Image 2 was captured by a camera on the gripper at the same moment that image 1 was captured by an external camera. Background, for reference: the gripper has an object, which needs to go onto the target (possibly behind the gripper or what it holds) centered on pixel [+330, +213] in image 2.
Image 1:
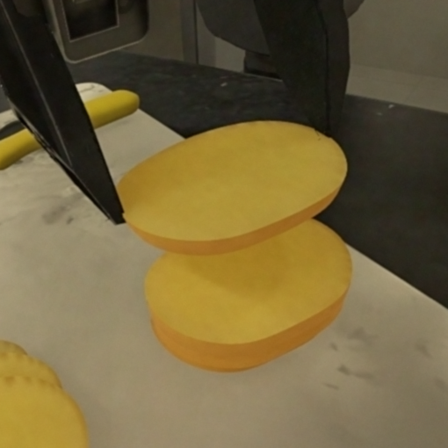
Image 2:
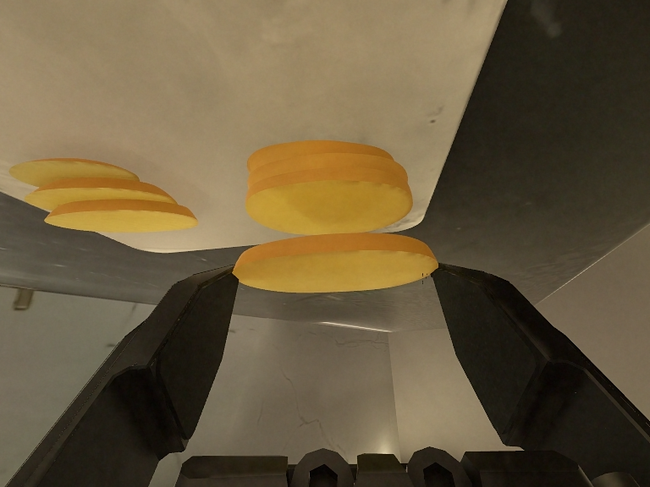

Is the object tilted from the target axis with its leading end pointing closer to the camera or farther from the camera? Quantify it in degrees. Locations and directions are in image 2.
2 deg farther
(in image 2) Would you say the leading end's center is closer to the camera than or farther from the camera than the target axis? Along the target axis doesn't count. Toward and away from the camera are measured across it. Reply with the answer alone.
Closer
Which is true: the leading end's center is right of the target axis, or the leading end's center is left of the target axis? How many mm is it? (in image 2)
1 mm right
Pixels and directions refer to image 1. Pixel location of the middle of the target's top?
(250, 271)
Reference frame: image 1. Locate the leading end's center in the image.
(230, 188)
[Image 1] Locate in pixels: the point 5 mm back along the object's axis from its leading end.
(230, 175)
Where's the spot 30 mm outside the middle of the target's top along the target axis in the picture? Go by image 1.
(255, 202)
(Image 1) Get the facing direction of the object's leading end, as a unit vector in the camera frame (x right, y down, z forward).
[0.12, 0.68, 0.73]
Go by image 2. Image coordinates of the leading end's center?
(334, 261)
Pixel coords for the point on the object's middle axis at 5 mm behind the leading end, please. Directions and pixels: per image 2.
(335, 274)
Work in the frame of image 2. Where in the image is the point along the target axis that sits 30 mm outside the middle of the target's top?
(333, 279)
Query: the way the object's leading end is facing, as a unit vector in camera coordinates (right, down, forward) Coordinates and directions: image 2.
[-0.04, -0.93, 0.38]
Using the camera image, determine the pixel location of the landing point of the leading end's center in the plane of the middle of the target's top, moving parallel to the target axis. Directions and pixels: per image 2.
(331, 198)
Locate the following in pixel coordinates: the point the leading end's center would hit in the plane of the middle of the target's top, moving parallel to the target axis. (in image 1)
(229, 247)
